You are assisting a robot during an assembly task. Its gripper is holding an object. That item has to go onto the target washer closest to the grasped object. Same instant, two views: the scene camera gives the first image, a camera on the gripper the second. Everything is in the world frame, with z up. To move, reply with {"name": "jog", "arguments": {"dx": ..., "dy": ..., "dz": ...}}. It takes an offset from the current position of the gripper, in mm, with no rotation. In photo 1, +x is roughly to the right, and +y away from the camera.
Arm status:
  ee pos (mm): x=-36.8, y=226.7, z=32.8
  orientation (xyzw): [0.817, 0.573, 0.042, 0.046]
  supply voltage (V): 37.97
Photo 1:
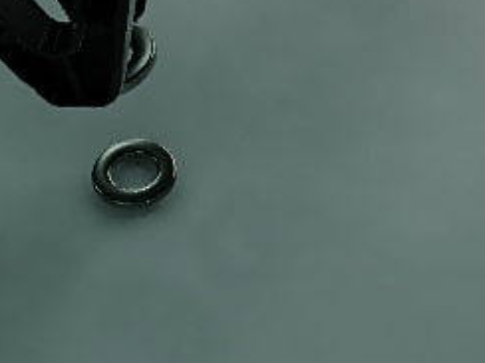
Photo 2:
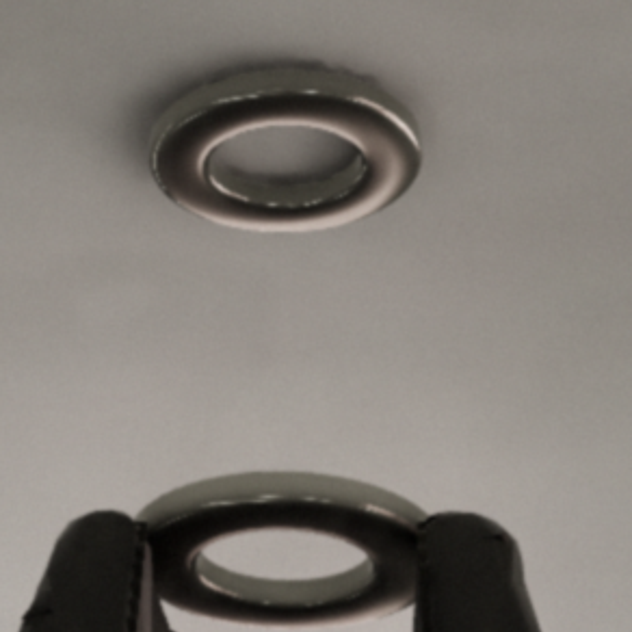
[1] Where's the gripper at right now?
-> x=-36.8, y=226.7, z=32.8
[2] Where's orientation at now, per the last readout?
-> [0.817, 0.573, 0.042, 0.046]
